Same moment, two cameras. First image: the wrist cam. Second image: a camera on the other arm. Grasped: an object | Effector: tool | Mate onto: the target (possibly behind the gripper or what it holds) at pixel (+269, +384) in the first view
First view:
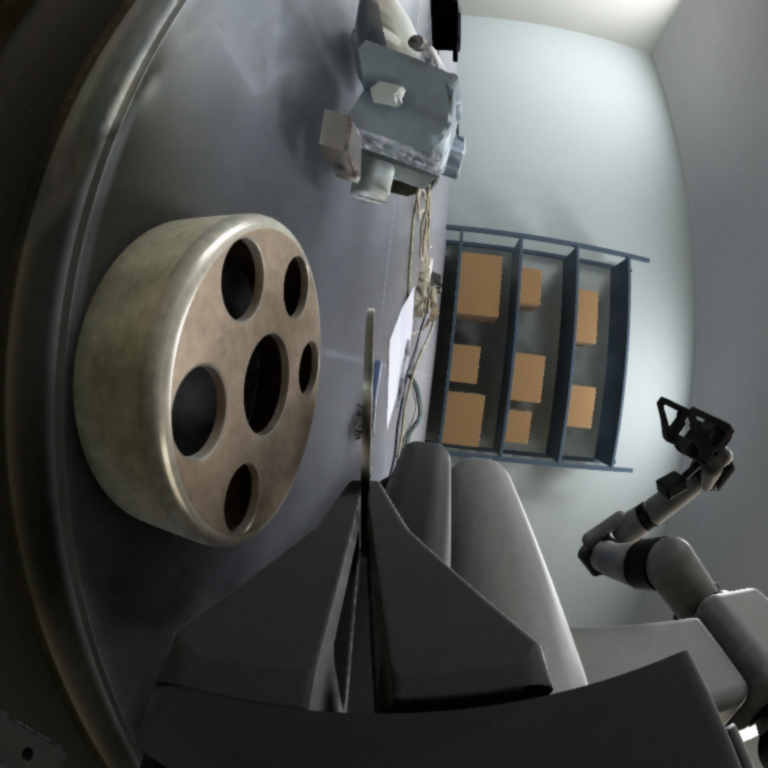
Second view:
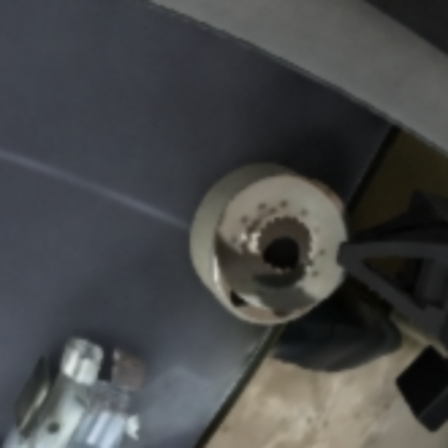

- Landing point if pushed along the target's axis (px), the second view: [261, 221]
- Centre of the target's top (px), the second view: [282, 258]

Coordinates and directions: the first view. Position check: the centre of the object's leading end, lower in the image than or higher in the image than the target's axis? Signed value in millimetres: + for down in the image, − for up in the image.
11.6

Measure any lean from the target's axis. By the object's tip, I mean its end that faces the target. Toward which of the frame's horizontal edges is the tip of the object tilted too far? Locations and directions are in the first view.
Toward the bottom edge

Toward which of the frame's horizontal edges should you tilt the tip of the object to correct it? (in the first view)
Toward the top edge
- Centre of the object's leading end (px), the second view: [285, 243]
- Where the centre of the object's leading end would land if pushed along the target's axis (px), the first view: [299, 423]
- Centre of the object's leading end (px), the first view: [365, 433]
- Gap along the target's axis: 26.3 mm

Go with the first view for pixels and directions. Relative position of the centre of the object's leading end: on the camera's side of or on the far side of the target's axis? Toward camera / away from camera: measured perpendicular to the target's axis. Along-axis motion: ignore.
Far side

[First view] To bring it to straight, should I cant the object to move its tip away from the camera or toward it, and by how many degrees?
Tip away from the camera, 10°
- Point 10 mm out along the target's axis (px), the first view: [299, 388]

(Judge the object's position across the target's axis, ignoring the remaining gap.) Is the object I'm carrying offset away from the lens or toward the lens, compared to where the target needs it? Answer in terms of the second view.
It's offset toward the lens.

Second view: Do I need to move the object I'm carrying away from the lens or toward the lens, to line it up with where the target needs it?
I need to move it away from the lens.
